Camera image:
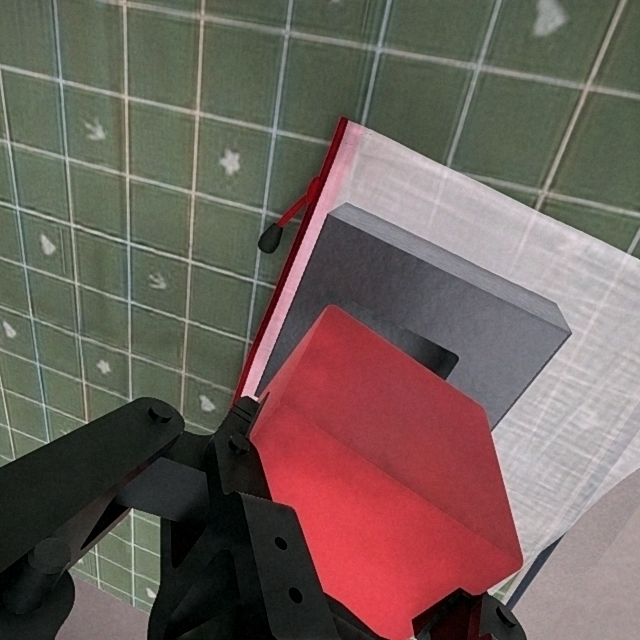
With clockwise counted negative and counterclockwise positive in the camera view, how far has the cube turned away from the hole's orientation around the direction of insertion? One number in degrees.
-11°
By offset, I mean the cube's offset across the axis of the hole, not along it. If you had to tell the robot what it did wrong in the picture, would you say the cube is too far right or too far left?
I'd say it's too far right.
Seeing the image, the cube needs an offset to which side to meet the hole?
The left
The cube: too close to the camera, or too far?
Too close
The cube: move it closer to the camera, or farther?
Farther
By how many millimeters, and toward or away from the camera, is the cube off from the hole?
23.0 mm toward the camera.
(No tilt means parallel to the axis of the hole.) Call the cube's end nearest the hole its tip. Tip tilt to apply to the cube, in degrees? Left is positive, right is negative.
-5°
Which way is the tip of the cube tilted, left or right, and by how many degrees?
Left, 5 degrees
